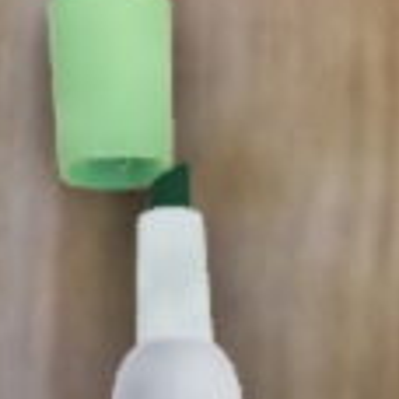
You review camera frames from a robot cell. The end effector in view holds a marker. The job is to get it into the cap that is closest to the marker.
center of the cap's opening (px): (116, 172)
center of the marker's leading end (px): (175, 163)
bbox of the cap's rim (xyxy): [67, 156, 164, 188]
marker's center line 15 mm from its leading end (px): (179, 280)
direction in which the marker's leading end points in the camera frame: [-0.03, -0.99, 0.10]
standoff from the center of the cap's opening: 4.4 mm
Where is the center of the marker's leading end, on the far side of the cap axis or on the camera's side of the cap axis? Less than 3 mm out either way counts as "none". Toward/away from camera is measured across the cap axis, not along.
camera's side
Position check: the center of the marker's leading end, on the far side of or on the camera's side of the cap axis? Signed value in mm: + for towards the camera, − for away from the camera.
15.8
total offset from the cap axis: 17.6 mm
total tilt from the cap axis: 0.9 degrees
